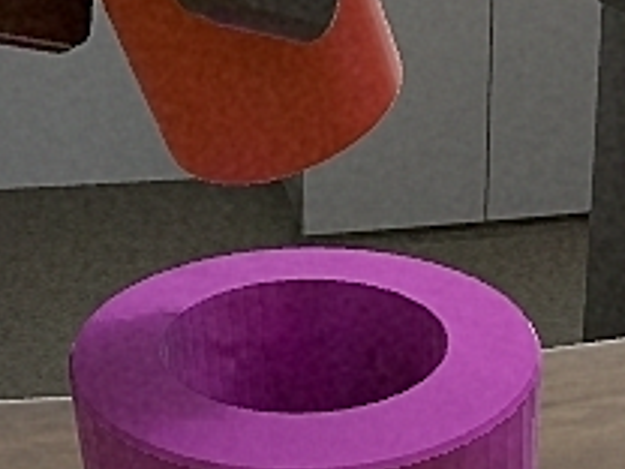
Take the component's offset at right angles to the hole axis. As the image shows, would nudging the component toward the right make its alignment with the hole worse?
No
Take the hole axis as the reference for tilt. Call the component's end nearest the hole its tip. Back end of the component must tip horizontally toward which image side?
Right
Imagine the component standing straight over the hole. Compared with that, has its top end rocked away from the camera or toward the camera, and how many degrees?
Toward the camera, 16.4 degrees.
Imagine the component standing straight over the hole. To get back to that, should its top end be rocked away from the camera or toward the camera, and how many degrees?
Away from the camera, 16.4 degrees.
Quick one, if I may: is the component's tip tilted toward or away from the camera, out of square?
Away
